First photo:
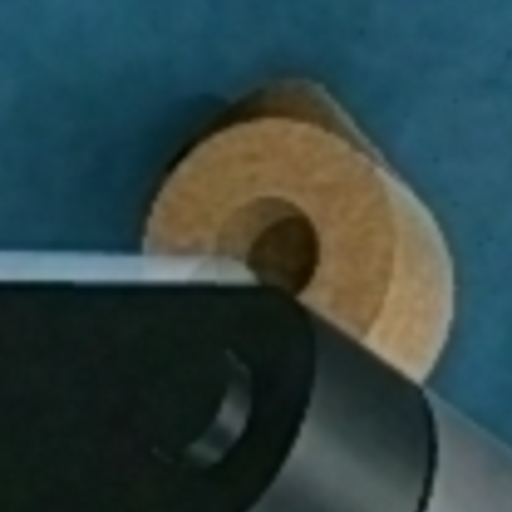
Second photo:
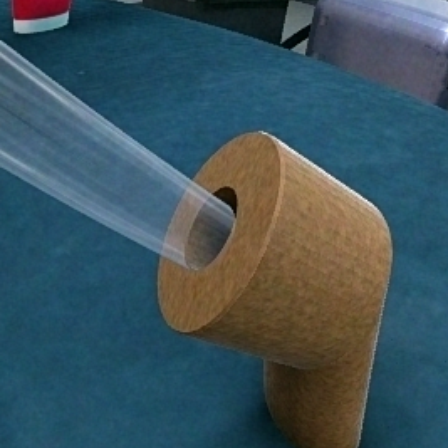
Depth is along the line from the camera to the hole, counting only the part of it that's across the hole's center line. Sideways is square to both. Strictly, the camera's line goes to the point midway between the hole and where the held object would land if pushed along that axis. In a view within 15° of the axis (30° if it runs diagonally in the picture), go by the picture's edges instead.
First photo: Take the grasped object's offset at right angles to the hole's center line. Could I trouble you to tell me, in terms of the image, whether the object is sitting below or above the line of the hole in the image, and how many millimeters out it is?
Below, 8.2 mm
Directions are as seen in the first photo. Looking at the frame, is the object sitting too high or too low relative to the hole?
Too low
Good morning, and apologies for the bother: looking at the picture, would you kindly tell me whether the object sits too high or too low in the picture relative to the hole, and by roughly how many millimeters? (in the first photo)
Too low, by 8.2 mm
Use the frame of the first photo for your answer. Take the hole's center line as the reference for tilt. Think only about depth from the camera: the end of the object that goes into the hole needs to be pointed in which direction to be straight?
Toward the camera
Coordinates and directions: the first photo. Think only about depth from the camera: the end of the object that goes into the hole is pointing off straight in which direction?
Away from the camera
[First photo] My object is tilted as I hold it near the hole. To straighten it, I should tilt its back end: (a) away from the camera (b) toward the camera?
a
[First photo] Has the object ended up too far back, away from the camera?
Yes
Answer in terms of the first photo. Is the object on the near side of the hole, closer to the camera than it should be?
No
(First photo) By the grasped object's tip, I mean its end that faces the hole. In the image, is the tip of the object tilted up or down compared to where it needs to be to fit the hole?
up
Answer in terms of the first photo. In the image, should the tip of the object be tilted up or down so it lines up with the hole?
down
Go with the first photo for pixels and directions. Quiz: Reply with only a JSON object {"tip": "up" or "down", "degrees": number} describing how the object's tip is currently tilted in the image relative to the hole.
{"tip": "up", "degrees": 10}
